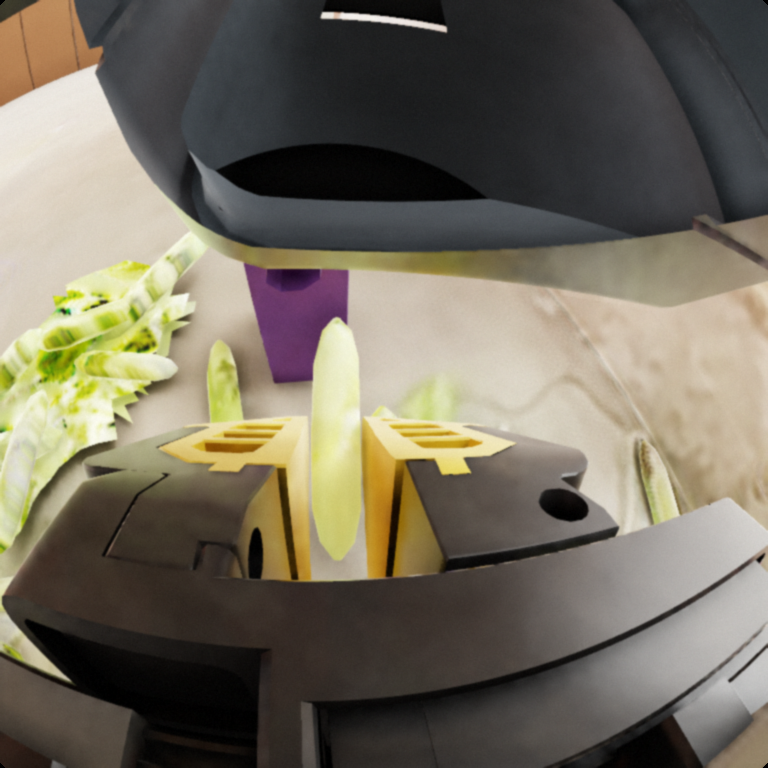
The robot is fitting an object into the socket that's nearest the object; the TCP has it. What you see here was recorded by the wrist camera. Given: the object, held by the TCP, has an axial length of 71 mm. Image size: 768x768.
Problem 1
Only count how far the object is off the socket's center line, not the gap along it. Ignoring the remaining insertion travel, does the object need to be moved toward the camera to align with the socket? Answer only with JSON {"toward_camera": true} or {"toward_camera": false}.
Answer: {"toward_camera": true}

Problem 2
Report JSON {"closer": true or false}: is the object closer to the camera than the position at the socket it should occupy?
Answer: {"closer": false}

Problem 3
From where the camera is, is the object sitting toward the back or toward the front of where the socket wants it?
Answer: back

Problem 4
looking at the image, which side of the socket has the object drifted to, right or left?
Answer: right

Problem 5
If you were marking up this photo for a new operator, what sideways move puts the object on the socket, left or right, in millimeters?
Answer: Left, 12 mm

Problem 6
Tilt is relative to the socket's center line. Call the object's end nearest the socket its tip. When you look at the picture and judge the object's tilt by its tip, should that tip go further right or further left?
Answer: The tip should go further left.

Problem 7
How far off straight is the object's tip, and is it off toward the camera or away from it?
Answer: 14°, toward the camera
